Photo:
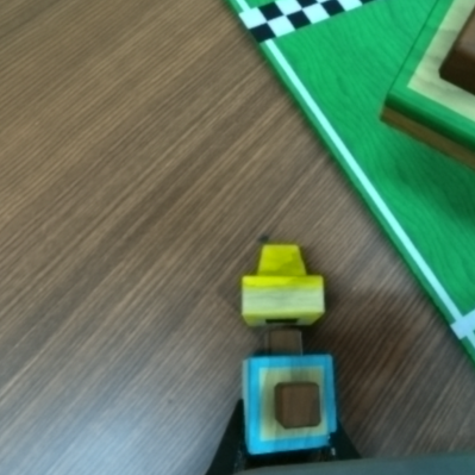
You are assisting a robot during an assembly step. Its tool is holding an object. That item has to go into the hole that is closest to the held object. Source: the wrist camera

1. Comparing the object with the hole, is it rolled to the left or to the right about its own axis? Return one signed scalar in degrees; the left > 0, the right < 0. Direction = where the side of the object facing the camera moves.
-9
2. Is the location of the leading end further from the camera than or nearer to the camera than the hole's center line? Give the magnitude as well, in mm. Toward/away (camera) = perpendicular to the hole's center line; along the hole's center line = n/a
Can't tell exactly from this view: probably between 14.0 mm nearer and 2.0 mm further. A closer look or another angle would help.
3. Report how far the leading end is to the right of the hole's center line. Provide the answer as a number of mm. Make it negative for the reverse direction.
0.1
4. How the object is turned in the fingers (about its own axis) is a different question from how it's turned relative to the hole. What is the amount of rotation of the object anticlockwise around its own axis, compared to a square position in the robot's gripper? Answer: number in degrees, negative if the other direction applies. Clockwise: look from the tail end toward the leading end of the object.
-9
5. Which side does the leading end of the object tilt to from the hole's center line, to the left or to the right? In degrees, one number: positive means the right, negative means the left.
0
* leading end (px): (282, 330)
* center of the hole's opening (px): (281, 321)
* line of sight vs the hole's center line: 82°
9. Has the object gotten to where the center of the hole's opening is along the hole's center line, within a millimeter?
no
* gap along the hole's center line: 4.0 mm
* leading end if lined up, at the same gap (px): (282, 330)
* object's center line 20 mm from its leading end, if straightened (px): (283, 378)
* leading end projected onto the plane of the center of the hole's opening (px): (282, 320)
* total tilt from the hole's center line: 1°
